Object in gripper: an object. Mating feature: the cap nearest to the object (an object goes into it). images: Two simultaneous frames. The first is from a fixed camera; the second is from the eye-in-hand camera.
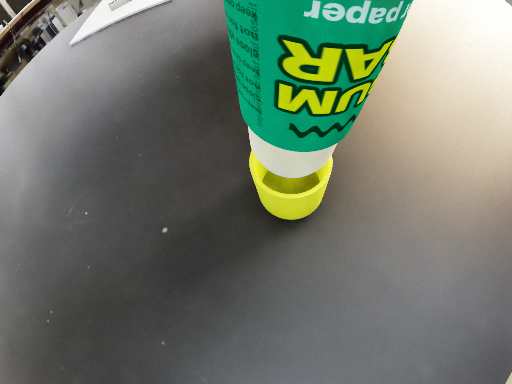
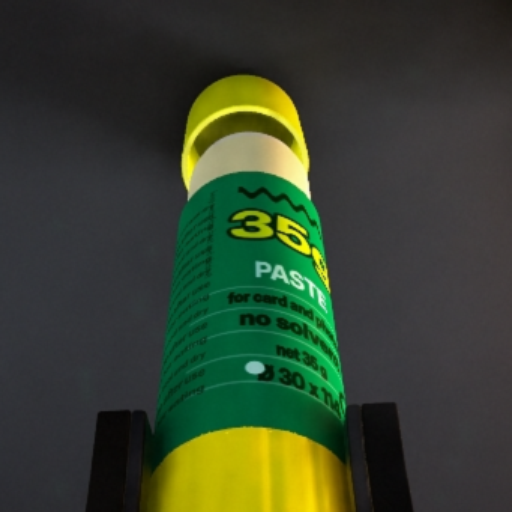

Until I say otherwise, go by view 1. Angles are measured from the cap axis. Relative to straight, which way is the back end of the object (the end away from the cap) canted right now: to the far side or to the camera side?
Camera side

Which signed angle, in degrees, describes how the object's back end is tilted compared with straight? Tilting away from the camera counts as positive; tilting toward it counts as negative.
-5°

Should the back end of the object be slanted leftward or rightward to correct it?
It should be slanted leftward.

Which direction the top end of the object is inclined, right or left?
It is inclined to the right.

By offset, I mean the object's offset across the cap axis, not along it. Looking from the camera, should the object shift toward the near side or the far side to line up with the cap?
Near side
